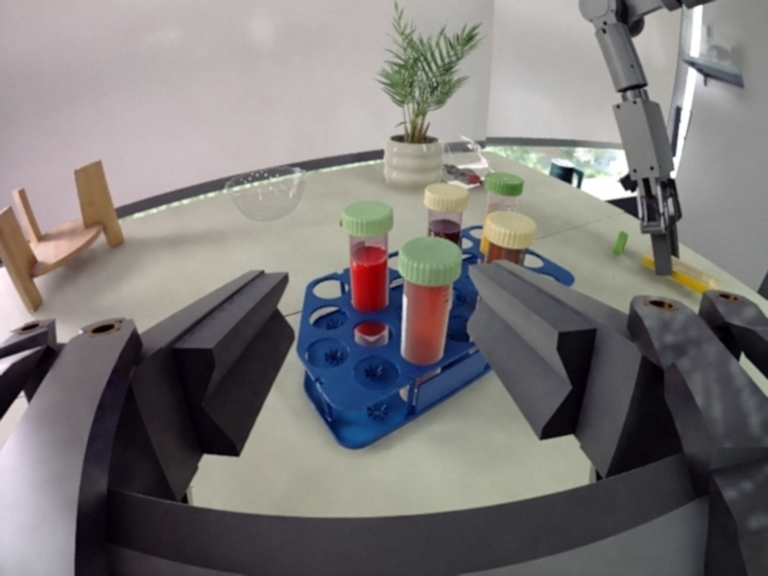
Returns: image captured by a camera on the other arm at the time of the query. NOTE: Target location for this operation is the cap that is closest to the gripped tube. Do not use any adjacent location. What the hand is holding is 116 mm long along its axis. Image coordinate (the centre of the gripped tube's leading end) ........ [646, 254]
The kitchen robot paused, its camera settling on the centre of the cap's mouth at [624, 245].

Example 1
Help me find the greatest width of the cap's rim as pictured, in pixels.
20 px

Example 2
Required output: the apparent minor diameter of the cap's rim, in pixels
1 px

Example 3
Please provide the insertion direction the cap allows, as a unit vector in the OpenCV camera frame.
[-0.70, -0.43, 0.57]

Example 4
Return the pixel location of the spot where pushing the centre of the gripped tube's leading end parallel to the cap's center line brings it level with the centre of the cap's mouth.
[624, 244]

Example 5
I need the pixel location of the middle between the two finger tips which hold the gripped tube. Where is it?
[668, 268]

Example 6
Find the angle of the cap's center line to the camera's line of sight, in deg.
86°

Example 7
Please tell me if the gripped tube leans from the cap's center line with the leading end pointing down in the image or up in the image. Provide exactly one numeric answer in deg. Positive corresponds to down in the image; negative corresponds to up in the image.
0

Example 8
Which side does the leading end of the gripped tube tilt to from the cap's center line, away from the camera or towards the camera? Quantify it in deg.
Away, 12°

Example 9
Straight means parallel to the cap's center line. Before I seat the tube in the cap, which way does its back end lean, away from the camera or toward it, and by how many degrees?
Toward the camera, by 12 degrees.

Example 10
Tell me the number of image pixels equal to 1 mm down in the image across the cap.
0.7

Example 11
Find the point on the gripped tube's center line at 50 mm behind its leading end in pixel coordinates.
[677, 269]
